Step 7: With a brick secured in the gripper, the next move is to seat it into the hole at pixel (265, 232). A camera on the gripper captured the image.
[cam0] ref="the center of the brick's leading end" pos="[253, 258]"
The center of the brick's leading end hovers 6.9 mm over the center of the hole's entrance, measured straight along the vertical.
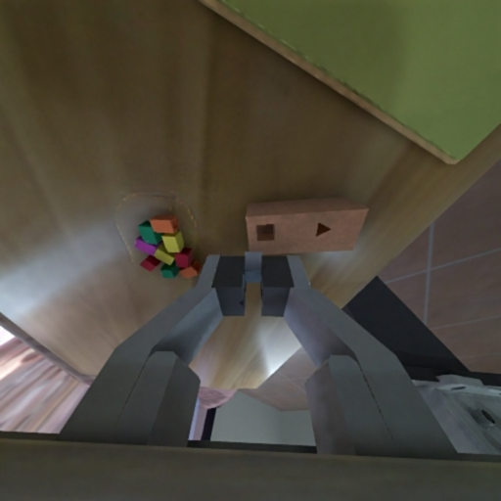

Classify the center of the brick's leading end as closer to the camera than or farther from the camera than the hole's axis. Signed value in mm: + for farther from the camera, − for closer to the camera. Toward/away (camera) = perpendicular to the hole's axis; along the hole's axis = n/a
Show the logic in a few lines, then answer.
Leading end at [253, 258], hole at [265, 232]
Gap along the axis ≈ 6.9 mm
Pushed straight in, it lands at [253, 249]
Its miss has a component of 16.2 px farther from the camera
Scale that way ≈ 1.78 px/mm
Offset = 16.2 / 1.78 = 9.1 mm
Final answer: 9.1

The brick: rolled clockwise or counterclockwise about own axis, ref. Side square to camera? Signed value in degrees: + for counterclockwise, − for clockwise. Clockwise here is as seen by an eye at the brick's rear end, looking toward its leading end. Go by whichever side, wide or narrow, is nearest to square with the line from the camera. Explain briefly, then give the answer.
Across its leading end, its midline runs from [245, 258] to [261, 258]
Square to the camera, that would run from [245, 257] to [261, 258]
So it's rolled about 2° counterclockwise
Final answer: 2
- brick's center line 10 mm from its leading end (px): [253, 274]
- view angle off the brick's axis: 42 deg
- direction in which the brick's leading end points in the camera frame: [0.03, -0.63, 0.77]
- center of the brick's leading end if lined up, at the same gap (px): [266, 240]
